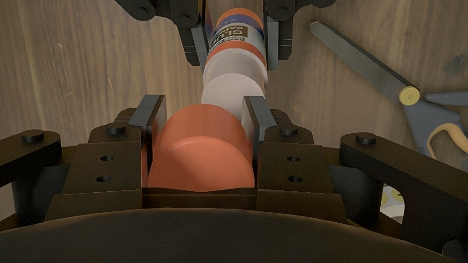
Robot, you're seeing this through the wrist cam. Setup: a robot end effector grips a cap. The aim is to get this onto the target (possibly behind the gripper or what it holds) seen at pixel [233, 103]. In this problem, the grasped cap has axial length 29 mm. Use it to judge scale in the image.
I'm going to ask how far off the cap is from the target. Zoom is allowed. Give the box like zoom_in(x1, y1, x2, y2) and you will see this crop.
zoom_in(120, 40, 340, 260)
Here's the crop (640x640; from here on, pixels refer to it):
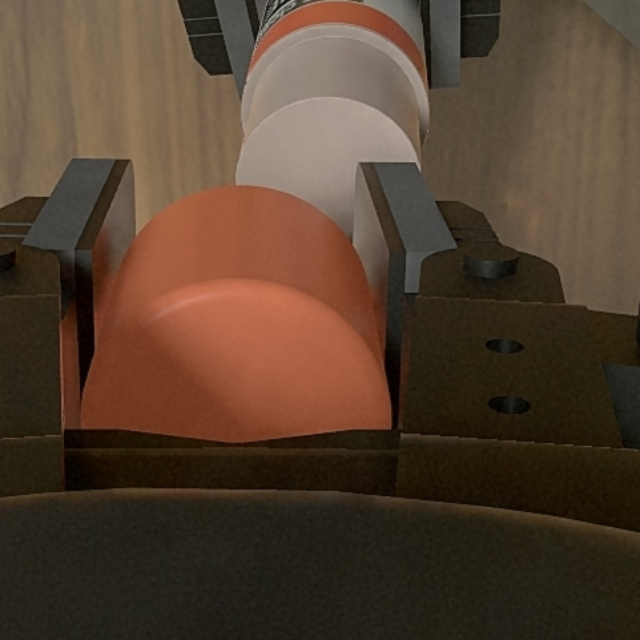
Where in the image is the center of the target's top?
[328, 185]
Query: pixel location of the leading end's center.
[242, 307]
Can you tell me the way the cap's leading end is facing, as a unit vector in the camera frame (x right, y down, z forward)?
[-0.05, -0.33, 0.94]
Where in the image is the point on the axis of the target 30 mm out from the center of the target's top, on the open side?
[318, 300]
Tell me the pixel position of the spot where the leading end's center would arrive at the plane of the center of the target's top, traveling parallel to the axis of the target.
[266, 182]
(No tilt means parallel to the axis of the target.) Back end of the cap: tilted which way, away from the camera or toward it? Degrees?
Toward the camera, 9°
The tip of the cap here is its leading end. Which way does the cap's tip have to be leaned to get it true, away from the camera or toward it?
Toward
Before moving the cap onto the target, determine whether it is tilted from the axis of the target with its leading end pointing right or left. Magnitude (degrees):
left, 3 degrees
